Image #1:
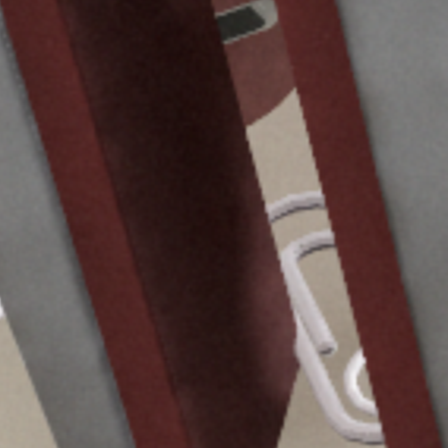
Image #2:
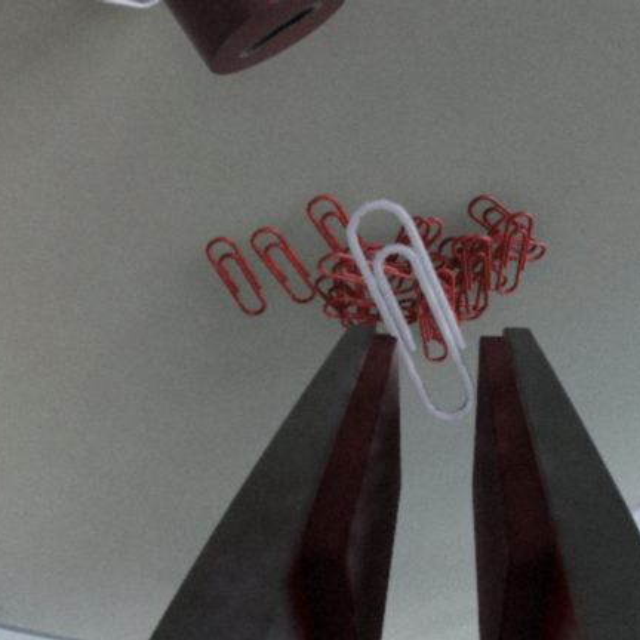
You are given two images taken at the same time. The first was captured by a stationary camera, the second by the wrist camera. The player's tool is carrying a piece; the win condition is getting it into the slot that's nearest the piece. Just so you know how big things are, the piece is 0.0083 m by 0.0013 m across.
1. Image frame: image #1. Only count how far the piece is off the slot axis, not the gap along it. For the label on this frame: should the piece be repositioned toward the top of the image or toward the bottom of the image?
Top

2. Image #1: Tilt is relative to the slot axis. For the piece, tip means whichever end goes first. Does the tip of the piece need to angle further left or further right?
Further left

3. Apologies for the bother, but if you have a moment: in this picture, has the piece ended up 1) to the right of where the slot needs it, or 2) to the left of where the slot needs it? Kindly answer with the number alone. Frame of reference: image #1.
2

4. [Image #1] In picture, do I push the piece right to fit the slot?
Yes
